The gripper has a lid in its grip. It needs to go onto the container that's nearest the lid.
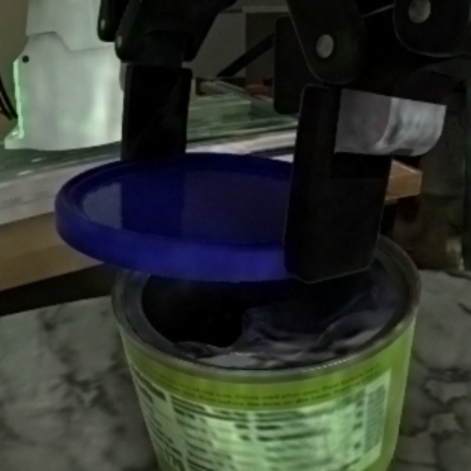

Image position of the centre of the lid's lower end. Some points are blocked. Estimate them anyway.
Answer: (218, 213)

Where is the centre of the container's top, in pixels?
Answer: (265, 270)

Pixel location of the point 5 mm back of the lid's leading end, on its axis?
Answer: (219, 195)

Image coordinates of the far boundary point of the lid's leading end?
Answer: (220, 174)

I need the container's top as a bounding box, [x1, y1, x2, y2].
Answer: [111, 210, 421, 373]

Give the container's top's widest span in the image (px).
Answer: 310

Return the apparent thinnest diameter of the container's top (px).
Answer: 163

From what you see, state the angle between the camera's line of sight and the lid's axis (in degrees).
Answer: 71.6

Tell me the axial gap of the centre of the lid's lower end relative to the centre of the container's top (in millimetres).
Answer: 13.8

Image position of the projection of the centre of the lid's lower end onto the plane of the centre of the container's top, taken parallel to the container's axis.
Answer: (221, 258)

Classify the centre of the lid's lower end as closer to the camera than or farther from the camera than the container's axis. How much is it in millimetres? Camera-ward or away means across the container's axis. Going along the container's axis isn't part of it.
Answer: 8.3 mm farther

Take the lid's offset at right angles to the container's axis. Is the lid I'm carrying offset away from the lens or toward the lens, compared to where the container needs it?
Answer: It's offset away from the lens.

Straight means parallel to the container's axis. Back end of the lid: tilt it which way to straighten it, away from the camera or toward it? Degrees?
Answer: Toward the camera, 4.5°

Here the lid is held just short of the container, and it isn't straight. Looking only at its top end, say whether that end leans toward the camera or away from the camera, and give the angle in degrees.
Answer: Away from the camera, 4.5°

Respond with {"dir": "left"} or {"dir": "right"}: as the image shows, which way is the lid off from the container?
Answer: {"dir": "left"}

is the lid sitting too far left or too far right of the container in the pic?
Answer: too far left

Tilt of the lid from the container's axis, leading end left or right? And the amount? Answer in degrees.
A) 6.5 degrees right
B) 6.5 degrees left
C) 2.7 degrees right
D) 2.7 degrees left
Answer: B

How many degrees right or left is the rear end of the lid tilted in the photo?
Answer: 6.5° right.
